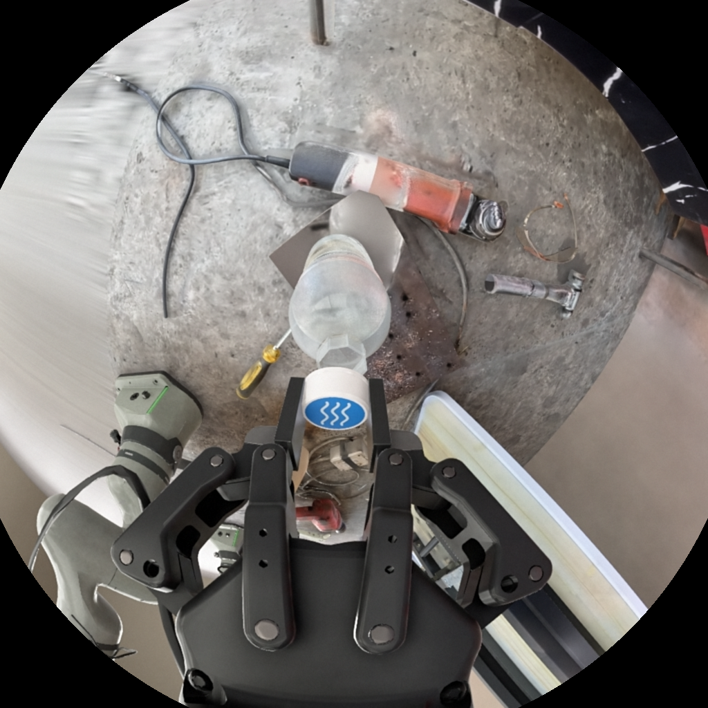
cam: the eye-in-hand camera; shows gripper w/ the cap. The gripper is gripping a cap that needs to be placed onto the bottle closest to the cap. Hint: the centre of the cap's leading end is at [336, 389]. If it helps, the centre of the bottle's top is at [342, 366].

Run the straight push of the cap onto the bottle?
Not yet. Tilt the cap's tail end 4.4 degrees right and 11.3 degrees closer to the camera, pivoting on its leading end. Move the cap 3.2 mm right and 4.1 mm closer to the camera. Then slide it straight on.
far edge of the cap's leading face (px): [338, 408]
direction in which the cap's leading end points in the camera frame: [0.01, -0.70, 0.71]
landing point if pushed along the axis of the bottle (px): [336, 372]
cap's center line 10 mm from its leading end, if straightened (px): [337, 404]
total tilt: 12.2 degrees
